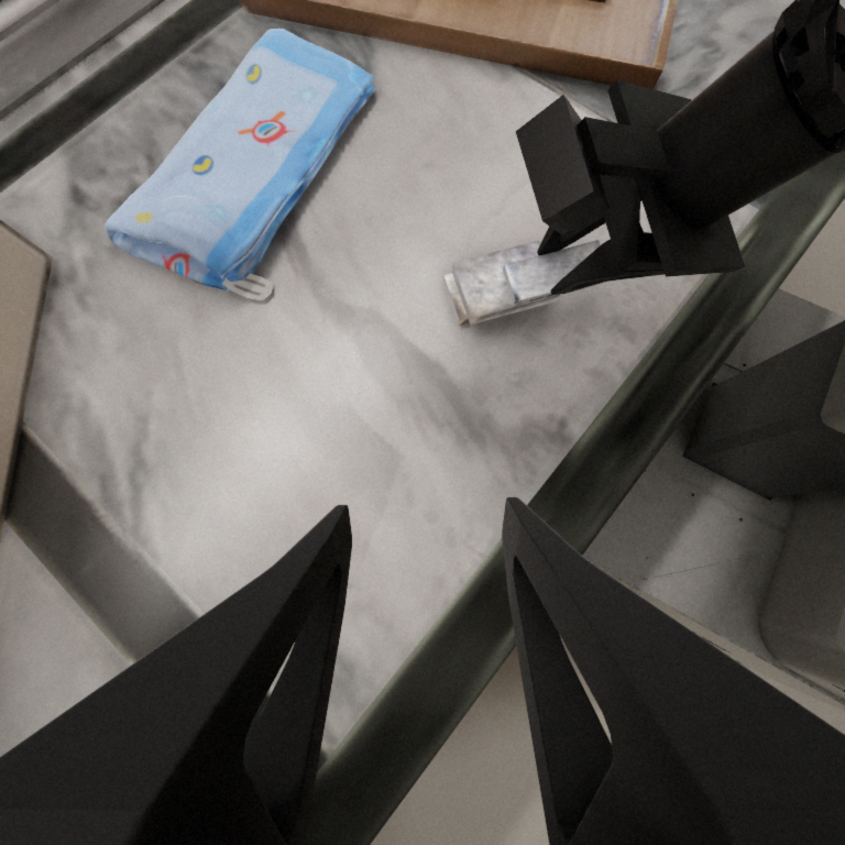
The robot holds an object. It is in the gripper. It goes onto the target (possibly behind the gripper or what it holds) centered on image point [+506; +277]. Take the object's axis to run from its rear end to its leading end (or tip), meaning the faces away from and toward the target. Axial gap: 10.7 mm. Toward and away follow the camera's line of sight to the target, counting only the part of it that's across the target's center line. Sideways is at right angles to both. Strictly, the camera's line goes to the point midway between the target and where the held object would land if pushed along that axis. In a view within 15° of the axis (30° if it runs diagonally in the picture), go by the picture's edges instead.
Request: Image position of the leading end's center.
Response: (553, 274)
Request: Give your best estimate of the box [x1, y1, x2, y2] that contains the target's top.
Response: [452, 239, 561, 317]
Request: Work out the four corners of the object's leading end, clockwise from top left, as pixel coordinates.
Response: (502, 269), (593, 245), (604, 279), (512, 304)
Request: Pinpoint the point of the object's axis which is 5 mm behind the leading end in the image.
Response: (555, 271)
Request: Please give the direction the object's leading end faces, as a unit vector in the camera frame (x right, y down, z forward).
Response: [-0.02, 0.07, 1.00]
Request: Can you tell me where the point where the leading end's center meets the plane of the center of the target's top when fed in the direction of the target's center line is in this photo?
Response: (549, 282)
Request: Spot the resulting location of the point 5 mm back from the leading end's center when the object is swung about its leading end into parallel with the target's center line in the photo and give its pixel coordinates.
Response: (555, 270)
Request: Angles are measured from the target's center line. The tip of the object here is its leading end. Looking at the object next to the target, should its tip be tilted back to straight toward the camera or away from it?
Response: Its tip should be tilted back toward the camera.
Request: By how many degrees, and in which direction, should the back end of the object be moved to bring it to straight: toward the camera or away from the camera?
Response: 9°, away from the camera
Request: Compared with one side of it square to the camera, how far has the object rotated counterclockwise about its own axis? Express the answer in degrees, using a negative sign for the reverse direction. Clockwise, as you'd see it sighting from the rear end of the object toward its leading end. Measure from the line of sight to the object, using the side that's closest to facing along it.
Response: -36
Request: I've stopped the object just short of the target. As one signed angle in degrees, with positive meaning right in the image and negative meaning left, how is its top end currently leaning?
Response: 6°
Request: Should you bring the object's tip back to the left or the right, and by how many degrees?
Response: The right, 6°
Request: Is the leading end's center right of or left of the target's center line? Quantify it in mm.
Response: right, 33.3 mm
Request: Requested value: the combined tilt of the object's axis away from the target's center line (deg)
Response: 11°
